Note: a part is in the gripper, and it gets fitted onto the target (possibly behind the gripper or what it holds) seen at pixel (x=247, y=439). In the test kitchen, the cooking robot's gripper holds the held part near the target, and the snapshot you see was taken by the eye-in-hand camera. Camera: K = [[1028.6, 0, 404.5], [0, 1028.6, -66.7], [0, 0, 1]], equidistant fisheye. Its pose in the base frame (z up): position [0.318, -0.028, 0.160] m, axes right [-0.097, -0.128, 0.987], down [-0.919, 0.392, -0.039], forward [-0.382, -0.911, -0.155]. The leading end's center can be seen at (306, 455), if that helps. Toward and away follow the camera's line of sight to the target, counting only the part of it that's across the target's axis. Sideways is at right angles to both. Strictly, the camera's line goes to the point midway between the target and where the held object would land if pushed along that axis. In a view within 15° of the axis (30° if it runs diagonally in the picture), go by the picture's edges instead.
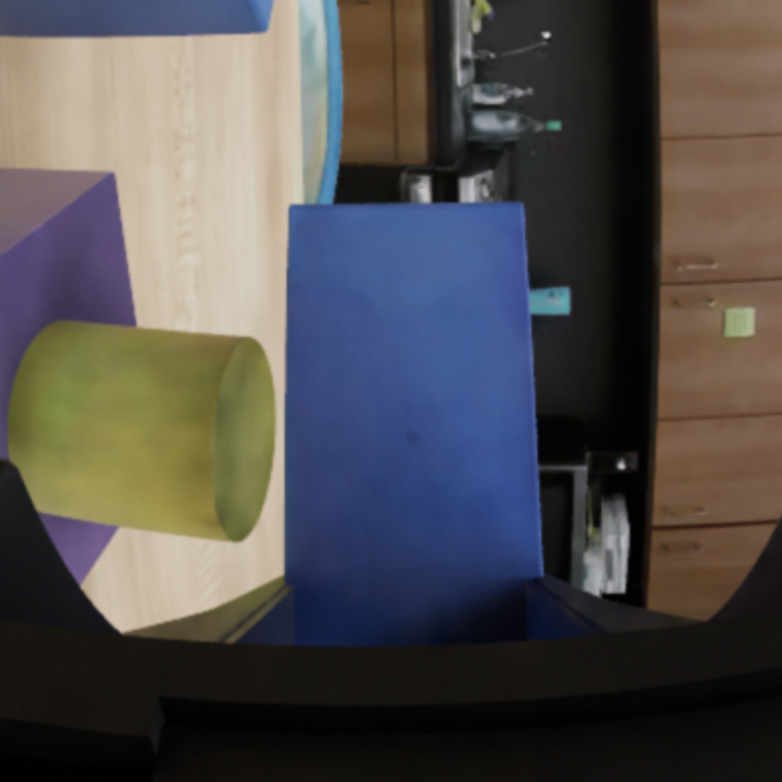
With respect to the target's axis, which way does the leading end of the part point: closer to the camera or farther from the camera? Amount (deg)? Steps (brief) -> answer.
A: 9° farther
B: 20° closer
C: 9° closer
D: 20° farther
If it were straight, the part would be seen about 76° from end-on
It's seen about 85° from end-on
Its tail end leans 85 - 76 = 9° farther from the camera, so its leading end points closer to the camera
Answer: C

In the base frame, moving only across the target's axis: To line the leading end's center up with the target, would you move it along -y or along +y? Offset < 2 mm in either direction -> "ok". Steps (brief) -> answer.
Move down in the image ≈ -2.1 mm, along [-0.61, 0.79, 0.00]
Move farther from the camera ≈ -3.2 mm, along [-0.79, -0.61, 0.00]
y: -2.1 × 0.79 + -3.2 × -0.61 = 0.3 mm
Answer: ok

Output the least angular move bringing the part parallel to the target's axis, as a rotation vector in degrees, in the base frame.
[-8, 5, 0]

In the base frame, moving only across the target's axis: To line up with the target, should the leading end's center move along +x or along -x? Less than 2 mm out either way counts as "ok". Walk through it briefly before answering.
Move down in the image ≈ -2.1 mm, along [-0.61, 0.79, 0.00]
Move farther from the camera ≈ -3.2 mm, along [-0.79, -0.61, 0.00]
x: -2.1 × -0.61 + -3.2 × -0.79 = 3.8 mm
Answer: +x

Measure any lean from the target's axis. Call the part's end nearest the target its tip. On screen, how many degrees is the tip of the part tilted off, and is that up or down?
3°, down

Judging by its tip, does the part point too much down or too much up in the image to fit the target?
down

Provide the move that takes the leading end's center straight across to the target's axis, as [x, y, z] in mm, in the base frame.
[3.8, 0.3, 0.0]

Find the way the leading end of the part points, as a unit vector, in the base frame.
[0.09, 0.14, -0.99]

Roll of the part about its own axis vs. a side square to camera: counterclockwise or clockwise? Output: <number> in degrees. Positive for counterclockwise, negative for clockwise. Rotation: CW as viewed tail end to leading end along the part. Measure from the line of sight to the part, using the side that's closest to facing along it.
-2

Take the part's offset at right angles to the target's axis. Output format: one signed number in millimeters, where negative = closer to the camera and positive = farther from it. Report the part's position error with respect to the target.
3.2

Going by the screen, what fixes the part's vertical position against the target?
Bring it higher

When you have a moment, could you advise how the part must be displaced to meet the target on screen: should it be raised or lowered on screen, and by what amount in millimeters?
Raised, 2.1 mm
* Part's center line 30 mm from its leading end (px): (475, 453)
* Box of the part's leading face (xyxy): [283, 198, 324, 700]
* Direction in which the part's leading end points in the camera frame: [-1.00, 0.01, -0.01]
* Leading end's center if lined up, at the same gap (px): (302, 443)
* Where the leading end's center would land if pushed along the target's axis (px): (252, 451)
